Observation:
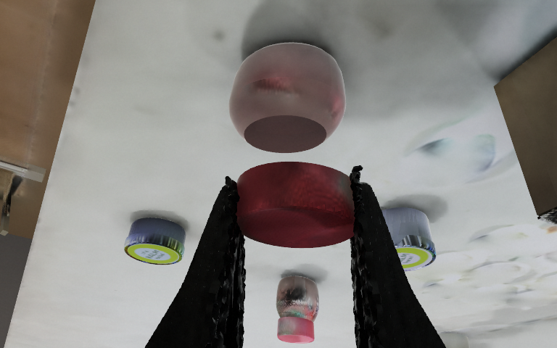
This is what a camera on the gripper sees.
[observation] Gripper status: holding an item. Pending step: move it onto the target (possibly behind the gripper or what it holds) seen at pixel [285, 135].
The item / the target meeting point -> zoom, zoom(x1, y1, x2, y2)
zoom(180, 40, 410, 270)
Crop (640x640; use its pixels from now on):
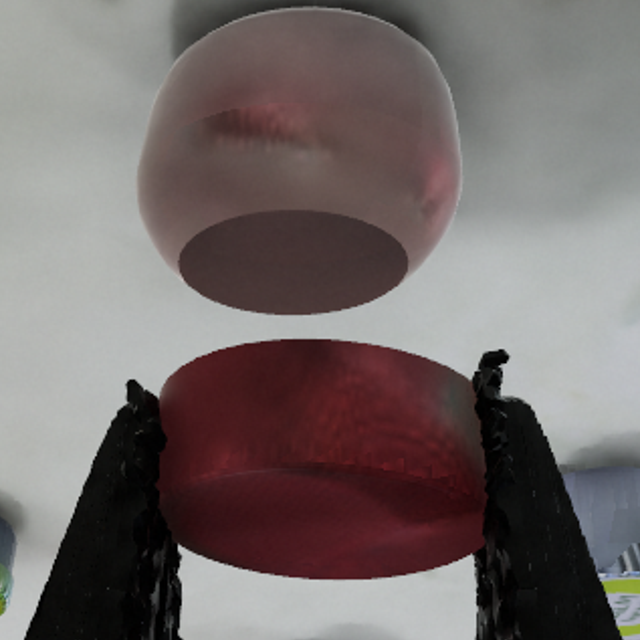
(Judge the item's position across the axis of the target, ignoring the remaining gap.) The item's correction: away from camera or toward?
Away from the camera.
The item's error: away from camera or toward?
Toward the camera.
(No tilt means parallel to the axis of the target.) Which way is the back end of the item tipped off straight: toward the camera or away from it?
The back end is tipped away from the camera.
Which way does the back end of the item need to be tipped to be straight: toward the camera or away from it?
The back end needs to be tipped toward the camera.
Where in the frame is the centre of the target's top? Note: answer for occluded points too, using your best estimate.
(293,265)
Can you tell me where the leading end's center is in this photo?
(322,410)
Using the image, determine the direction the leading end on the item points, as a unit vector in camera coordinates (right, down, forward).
[0.05, -0.87, 0.49]
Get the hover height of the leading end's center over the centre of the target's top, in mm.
24
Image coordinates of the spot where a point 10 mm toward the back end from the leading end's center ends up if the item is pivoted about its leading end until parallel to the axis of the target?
(320,495)
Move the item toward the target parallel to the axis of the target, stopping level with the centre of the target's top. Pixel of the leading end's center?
(327,236)
